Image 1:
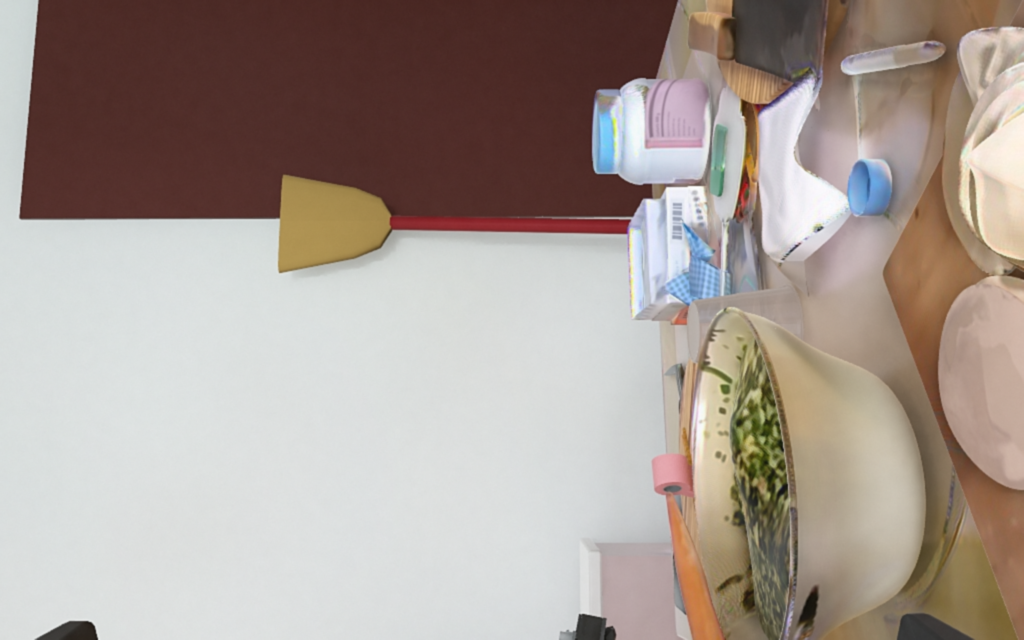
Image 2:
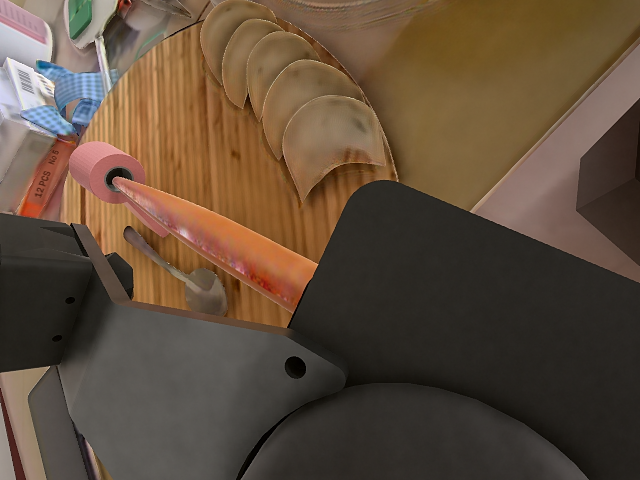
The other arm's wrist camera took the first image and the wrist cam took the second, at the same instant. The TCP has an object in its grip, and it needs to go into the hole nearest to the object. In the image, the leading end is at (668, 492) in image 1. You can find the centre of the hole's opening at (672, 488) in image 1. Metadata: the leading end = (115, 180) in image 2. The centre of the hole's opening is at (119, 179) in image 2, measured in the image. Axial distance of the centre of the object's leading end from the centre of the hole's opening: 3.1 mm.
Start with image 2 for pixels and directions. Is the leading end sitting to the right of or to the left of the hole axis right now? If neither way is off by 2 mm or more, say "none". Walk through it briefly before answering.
Leading end at (115, 180), hole at (119, 179)
Gap along the axis ≈ 3.1 mm
Pushed straight in, it lands at (112, 178)
Its miss has a component of 5.3 px to the left
Scale that way ≈ 1.7 px/mm
Offset = 5.3 / 1.7 = 3.1 mm
Final answer: Left
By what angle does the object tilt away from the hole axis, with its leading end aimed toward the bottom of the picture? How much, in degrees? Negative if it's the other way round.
-7
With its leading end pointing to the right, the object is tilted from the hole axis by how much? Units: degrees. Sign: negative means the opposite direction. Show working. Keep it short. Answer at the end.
Leading end at (115, 180)
50 mm back along its center line: (171, 212)
If it were straight, that would be at (160, 209)
The difference has a component of 9.4 px to the right
At about 1.8 px/mm, that's 9.4 / 1.8 = 5.2 mm
Its rear end leans asin(5.2 / 50) = 6° that way, so its leading end points to the left
Final answer: -6
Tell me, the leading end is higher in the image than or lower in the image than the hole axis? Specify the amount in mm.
Higher, 2.3 mm
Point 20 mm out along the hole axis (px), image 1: (674, 509)
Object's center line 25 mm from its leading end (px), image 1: (675, 517)
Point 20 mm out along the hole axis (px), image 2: (135, 190)
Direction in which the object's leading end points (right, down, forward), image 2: [-0.85, -0.43, 0.30]
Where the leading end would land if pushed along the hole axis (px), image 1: (668, 489)
